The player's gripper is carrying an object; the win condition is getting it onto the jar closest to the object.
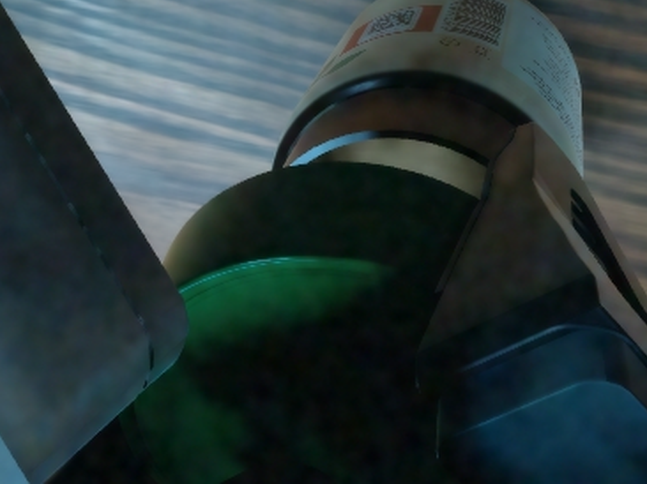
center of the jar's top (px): (403, 268)
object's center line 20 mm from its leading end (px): (340, 433)
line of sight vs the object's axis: 45 degrees
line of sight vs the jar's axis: 37 degrees
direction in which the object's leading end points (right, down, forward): [0.11, -0.48, 0.87]

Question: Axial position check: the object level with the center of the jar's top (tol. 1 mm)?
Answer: no
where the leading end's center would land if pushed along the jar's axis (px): (394, 235)

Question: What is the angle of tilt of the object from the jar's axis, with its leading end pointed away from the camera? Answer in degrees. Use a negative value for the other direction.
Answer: -4

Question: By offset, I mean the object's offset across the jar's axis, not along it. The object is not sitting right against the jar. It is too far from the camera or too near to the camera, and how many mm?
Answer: Too near to the camera, by 6 mm.
